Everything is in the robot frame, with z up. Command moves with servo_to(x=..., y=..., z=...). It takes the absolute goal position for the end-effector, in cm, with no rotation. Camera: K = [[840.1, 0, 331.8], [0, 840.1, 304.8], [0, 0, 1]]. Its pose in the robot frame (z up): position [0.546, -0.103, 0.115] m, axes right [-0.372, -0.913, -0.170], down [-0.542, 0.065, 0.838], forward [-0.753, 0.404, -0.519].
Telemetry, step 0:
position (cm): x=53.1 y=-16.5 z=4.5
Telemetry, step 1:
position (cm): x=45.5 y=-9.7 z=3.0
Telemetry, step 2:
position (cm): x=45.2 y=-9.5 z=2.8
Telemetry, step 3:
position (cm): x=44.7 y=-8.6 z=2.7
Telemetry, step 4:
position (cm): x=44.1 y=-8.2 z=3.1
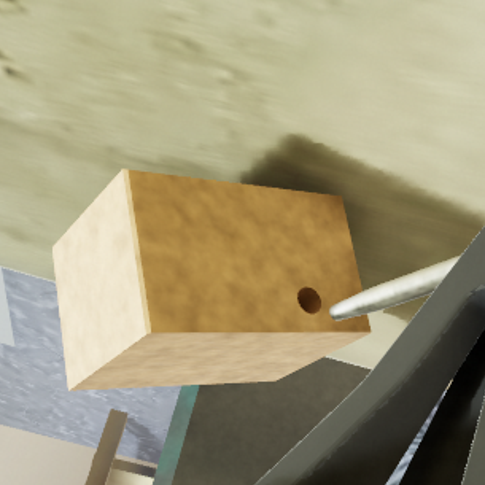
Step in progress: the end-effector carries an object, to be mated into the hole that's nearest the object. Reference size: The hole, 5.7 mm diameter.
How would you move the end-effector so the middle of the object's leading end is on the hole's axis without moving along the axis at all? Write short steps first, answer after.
Now at x=44.1 y=-8.2 z=3.1
Move by x=0.5 y=0.3 z=-0.1
x: 44.1 + 0.5 = 44.6
y: -8.2 + 0.3 = -7.9
z: 3.1 - 0.1 = 3.0
Answer: servo_to(x=44.6, y=-7.9, z=3.0)
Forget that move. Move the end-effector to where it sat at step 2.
servo_to(x=45.2, y=-9.5, z=2.8)
